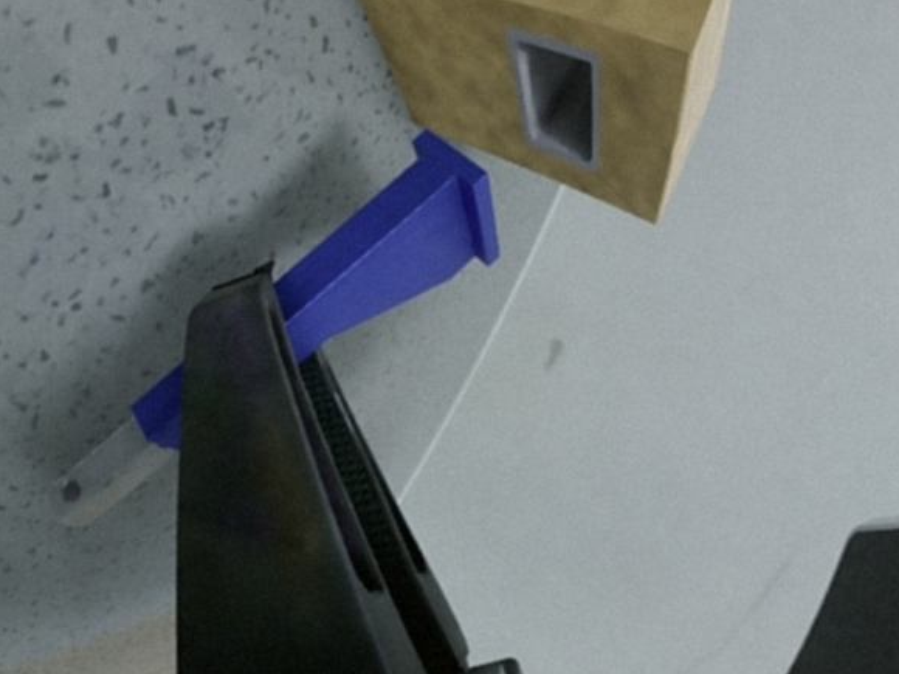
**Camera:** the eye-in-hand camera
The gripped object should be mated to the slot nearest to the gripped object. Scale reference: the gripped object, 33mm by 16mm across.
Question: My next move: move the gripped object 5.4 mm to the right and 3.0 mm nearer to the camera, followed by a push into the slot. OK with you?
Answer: No. Swing the gripped object's back end 13° to the right and 2° nearer to the camera, pivoting on its leading end. Then make that move, and guide it straight in.
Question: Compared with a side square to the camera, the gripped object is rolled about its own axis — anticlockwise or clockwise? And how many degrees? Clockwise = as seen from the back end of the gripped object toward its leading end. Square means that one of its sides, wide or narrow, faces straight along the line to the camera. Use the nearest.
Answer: Anticlockwise, 29°
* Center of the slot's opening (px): [557, 106]
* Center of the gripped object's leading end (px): [467, 199]
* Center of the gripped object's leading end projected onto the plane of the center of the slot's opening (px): [532, 99]
